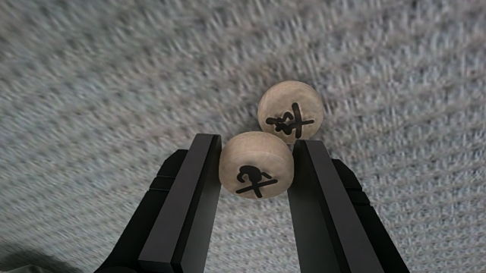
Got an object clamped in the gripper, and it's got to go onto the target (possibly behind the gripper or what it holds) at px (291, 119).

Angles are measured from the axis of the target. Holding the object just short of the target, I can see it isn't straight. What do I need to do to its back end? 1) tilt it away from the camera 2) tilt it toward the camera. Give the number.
2

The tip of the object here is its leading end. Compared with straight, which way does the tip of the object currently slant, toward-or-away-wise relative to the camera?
Toward the camera

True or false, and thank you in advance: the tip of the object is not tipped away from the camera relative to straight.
True

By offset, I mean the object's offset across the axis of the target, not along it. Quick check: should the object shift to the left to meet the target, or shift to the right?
It should shift to the right.

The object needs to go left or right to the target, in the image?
Right

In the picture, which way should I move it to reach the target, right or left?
right

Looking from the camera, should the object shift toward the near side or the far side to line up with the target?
Near side
